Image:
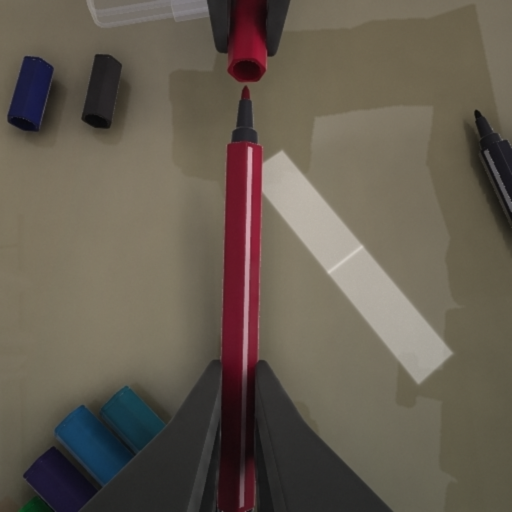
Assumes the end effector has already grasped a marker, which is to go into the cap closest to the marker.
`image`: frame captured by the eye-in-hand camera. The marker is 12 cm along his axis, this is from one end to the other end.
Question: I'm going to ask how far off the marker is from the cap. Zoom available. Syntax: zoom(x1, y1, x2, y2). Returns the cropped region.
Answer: zoom(150, 10, 380, 240)
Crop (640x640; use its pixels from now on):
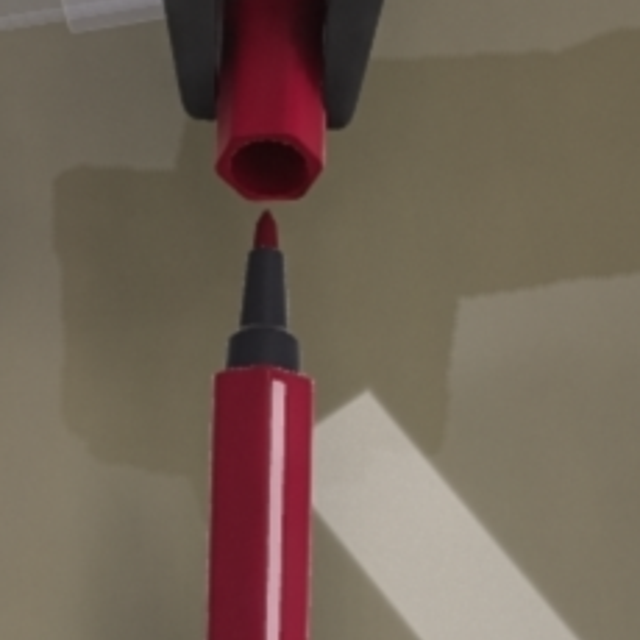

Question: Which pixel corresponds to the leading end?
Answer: [266, 209]

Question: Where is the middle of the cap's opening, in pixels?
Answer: [269, 169]

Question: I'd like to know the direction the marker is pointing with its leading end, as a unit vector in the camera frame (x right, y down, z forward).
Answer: [0.02, -1.00, 0.03]

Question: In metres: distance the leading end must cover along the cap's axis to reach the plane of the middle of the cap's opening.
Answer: 0.0077 m

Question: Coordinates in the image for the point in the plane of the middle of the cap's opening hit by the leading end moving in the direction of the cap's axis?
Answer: [269, 143]

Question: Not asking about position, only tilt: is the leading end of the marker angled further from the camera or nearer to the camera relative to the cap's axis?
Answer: Nearer

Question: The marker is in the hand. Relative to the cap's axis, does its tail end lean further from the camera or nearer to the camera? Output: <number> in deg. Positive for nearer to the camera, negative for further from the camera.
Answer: -11

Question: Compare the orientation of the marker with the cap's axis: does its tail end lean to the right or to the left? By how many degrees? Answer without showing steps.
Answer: 1° right

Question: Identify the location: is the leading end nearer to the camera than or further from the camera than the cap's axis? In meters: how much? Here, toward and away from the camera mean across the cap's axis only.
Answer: 0.0039 m nearer

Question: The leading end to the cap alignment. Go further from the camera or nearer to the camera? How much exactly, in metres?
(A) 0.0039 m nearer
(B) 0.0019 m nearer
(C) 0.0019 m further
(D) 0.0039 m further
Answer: D
